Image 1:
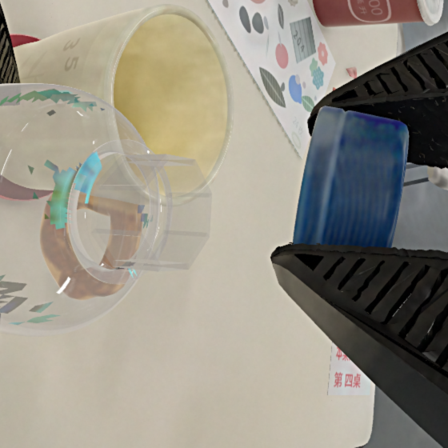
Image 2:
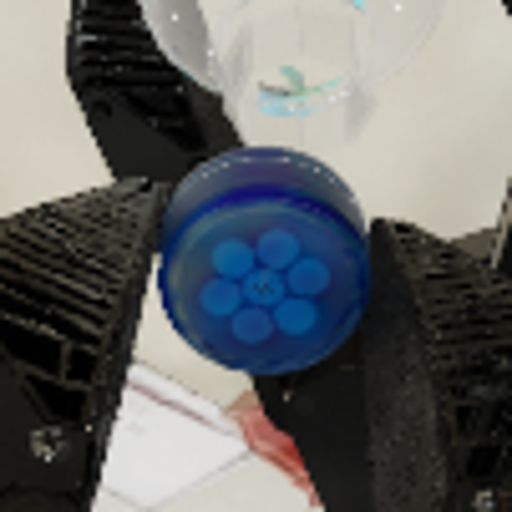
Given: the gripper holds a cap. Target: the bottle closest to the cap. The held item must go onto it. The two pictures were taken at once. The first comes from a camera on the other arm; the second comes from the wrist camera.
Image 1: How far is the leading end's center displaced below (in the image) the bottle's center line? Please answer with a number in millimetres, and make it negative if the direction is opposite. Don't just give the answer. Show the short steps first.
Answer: Leading end at (307, 185), bottle at (177, 212)
Gap along the axis ≈ 29.2 mm
Pushed straight on, it lands at (187, 185)
Its miss has a component of 28.0 px up in the image
Scale that way ≈ 4.68 px/mm
Offset = 28.0 / 4.68 = 6.0 mm
So: -6.0
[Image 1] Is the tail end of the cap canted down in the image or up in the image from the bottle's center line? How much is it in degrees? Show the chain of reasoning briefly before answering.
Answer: Leading end at (307, 185)
10 mm back along its center line: (359, 195)
If it were straight, that would be at (356, 185)
The difference has a component of 9.2 px down in the image
At about 5.38 px/mm, that's 9.2 / 5.38 = 1.7 mm
Its tail end leans asin(1.7 / 10) = 10° that way, so its leading end points up in the image
So: down, 10 deg
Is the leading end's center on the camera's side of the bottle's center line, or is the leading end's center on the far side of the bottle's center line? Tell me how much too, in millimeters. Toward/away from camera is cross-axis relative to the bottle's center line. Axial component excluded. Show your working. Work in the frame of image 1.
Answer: Image 1: leading end at (307, 185), bottle at (177, 212)
Image 2: leading end at (263, 239), bottle at (301, 108)
Let g be the gap along the axis, d the offset away from image 1's camera, and s the offset downward in image 1
s ≈ -6.0 mm
In image 1 it looks 24.5 mm out along the axis: 0.78 g + 0.63 d + 0.02 s = 24.5
In image 2 it looks 19.7 mm out along the axis: 0.69 g - 0.67 d - 0.27 s = 19.7
Solving: g = 29.1 mm, d = 3.0 mm
So: far side, 3.0 mm
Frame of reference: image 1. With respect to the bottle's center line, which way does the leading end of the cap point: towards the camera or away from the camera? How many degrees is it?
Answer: towards, 23 deg
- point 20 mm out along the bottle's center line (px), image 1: (258, 215)
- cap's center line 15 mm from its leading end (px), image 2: (264, 283)
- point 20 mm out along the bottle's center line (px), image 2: (306, 196)
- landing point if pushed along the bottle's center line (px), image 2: (261, 108)
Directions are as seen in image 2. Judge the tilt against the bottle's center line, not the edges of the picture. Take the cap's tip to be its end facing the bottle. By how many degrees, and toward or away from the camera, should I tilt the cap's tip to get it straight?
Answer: 25 degrees, toward the camera.
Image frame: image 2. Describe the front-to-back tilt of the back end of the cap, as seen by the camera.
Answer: Leaning toward the camera
